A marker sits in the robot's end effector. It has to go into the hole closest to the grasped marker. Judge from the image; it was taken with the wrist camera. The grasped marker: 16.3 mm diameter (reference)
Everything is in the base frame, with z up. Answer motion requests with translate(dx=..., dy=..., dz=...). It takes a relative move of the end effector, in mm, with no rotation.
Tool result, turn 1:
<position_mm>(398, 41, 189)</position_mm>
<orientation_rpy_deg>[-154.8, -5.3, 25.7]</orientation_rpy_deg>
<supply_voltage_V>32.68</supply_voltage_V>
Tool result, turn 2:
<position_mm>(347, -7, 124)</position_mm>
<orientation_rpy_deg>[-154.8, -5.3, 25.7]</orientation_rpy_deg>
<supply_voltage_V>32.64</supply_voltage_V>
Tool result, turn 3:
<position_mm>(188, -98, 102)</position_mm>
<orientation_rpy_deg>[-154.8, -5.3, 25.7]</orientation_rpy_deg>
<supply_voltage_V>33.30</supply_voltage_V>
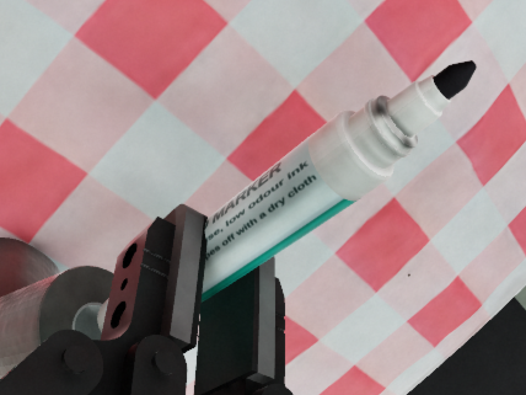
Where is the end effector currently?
(188, -98, 102)
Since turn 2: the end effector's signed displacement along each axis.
(-159, -91, -22)
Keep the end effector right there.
translate(dx=0, dy=0, dz=0)
